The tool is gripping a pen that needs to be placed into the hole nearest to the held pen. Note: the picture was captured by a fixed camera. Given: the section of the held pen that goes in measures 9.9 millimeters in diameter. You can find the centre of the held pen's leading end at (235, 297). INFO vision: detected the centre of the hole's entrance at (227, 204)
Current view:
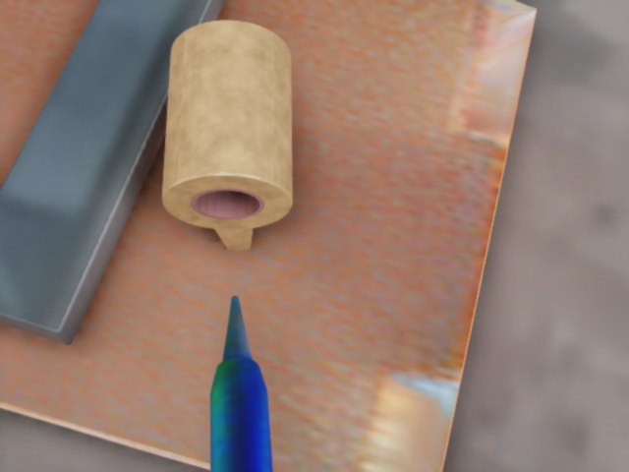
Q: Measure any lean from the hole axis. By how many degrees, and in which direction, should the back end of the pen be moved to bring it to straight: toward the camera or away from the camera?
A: 20.3°, away from the camera
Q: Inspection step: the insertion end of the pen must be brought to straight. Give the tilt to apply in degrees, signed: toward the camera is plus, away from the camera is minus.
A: 20.3°
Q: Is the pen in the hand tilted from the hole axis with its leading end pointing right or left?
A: Left
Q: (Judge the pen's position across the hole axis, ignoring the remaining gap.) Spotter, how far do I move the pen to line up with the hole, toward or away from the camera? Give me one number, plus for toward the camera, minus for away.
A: -8.4 mm
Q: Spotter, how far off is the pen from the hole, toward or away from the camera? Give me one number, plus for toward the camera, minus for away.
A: +8.4 mm
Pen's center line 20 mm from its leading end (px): (238, 376)
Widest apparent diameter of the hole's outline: 65 px
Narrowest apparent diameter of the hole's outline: 27 px
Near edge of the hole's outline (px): (227, 190)
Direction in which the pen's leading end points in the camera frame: [-0.10, -0.73, 0.68]
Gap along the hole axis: 26.2 mm
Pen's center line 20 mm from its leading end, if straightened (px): (233, 389)
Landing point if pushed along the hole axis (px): (237, 189)
